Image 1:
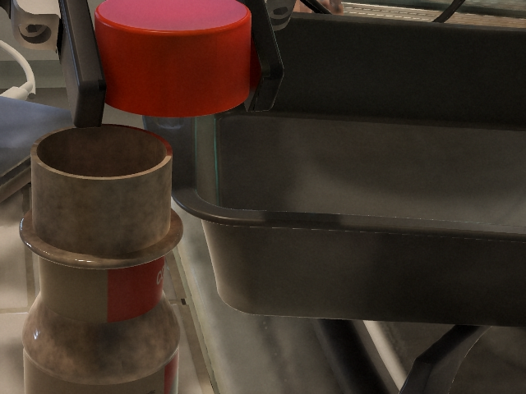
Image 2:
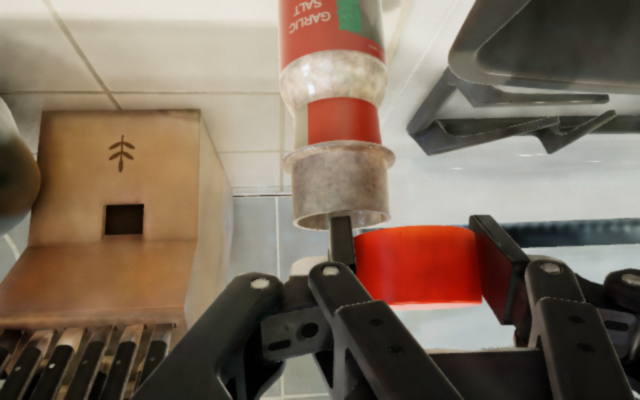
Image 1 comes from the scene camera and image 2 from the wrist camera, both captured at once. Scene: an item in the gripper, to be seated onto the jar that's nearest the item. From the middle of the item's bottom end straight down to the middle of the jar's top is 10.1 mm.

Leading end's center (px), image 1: (173, 91)
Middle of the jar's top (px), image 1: (102, 150)
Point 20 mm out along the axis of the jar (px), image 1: (102, 79)
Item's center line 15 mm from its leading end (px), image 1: (173, 39)
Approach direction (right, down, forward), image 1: [-0.06, 0.90, 0.43]
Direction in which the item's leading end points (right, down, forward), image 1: [-0.03, 0.91, 0.41]
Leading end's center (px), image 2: (410, 238)
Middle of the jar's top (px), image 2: (342, 221)
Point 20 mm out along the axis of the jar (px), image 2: (345, 274)
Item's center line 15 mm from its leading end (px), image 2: (414, 281)
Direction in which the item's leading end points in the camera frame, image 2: [-0.03, -0.96, 0.27]
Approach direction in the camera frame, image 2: [-0.05, -0.97, 0.25]
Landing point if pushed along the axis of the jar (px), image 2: (408, 210)
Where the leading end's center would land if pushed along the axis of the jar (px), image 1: (172, 124)
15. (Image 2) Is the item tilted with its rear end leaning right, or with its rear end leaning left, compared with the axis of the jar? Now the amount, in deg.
1 degree left
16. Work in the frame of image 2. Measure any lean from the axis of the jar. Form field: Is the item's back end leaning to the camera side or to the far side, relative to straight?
The back end leans 2° to the camera side.
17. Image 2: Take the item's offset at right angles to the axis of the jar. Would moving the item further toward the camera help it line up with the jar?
No
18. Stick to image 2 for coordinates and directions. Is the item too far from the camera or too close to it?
Too close to the camera, by 11.3 mm.
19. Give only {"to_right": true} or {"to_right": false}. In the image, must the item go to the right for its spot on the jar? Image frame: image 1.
{"to_right": false}
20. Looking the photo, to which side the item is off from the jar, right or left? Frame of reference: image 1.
Right
